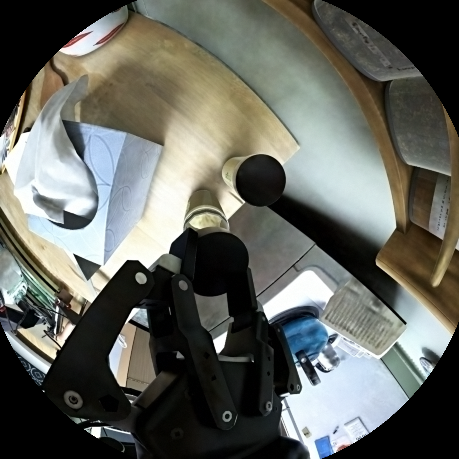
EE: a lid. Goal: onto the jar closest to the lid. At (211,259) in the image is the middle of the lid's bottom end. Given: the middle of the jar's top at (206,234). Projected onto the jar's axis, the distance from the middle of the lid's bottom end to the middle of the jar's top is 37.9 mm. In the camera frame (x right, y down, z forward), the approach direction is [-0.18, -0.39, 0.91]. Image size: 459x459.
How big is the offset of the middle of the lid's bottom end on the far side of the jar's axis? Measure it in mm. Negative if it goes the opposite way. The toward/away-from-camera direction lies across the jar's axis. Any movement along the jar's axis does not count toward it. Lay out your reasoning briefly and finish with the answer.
Leading end at (211,259), jar at (206,234)
Gap along the axis ≈ 37.9 mm
Pushed straight on, it lands at (207,237)
Its miss has a component of 2.8 px to the far side
Scale that way ≈ 0.97 px/mm
Offset = 2.8 / 0.97 = 2.9 mm
So: 2.9
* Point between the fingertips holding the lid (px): (213,254)
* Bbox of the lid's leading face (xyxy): [177, 226, 241, 287]
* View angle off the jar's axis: 25°
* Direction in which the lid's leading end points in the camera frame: [-0.41, -0.26, 0.88]
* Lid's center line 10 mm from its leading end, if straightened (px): (212,267)
